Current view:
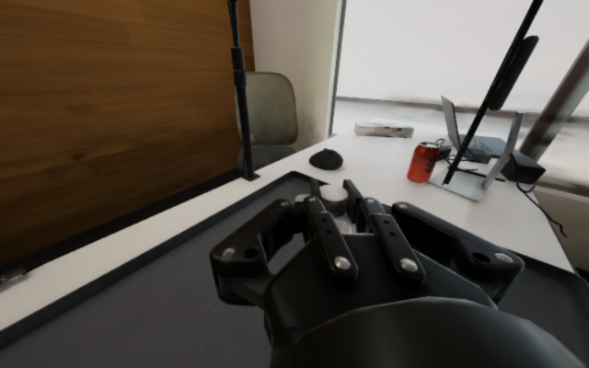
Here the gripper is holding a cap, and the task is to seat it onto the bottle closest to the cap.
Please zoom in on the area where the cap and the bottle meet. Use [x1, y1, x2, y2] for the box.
[290, 160, 390, 260]
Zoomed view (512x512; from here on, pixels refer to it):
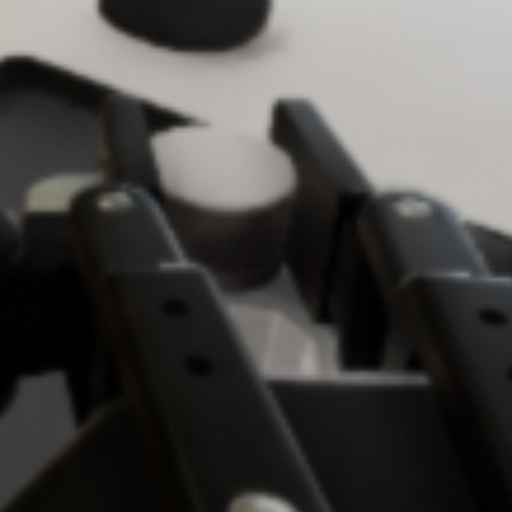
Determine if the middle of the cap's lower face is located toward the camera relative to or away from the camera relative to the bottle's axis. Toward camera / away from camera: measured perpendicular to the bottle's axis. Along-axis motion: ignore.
Away
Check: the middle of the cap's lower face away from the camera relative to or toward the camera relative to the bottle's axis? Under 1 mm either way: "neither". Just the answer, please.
Away
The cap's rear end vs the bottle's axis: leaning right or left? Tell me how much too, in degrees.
1° right
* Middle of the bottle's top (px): [253, 348]
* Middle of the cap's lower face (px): [205, 243]
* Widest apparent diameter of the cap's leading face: 166 px
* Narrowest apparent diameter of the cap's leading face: 97 px
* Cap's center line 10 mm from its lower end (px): [212, 195]
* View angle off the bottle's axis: 48°
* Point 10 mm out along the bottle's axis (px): [261, 300]
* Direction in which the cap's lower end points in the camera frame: [-0.03, 0.86, 0.51]
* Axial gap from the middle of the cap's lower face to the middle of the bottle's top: 10.3 mm
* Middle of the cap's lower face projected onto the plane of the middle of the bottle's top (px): [199, 290]
